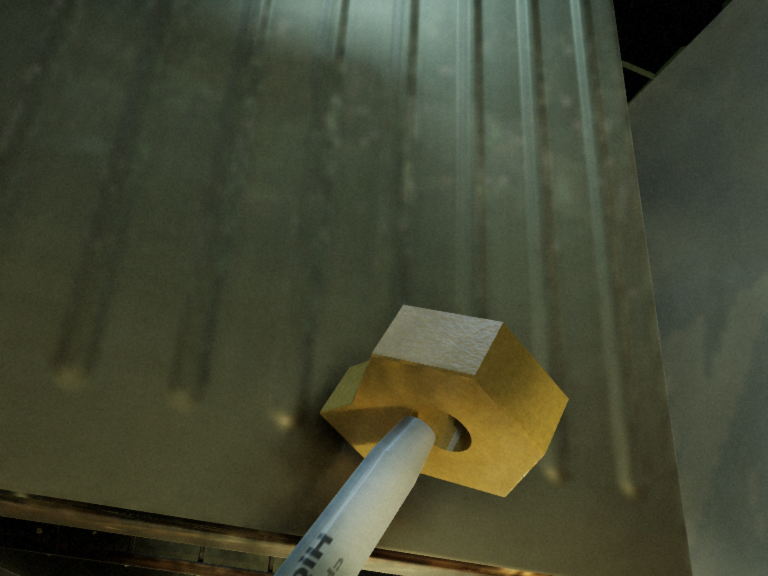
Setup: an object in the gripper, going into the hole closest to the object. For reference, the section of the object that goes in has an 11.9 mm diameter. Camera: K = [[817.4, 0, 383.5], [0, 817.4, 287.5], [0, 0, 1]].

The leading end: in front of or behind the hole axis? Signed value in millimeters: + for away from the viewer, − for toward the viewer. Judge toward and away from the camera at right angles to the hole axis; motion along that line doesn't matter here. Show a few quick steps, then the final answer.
Leading end at [418, 429], hole at [440, 429]
Gap along the axis ≈ 4.0 mm
Pushed straight in, it lands at [426, 416]
Its miss has a component of 4.3 px toward the viewer
Scale that way ≈ 2.16 px/mm
Offset = 4.3 / 2.16 = 2.0 mm
Final answer: -2.0
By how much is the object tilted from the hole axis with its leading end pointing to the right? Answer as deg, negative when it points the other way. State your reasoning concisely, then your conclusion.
Leading end at [418, 429]
30 mm back along its center line: [347, 530]
If it were straight, that would be at [358, 537]
The difference has a component of 12.6 px to the left
At about 4.74 px/mm, that's 12.6 / 4.74 = 2.7 mm
Its tail end leans asin(2.7 / 30) = 5° that way, so its leading end points to the right
Final answer: 5
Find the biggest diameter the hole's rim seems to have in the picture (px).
68 px
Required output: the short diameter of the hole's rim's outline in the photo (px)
34 px
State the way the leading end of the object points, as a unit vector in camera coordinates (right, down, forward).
[0.53, -0.62, 0.58]
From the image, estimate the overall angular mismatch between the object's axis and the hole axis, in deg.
5°
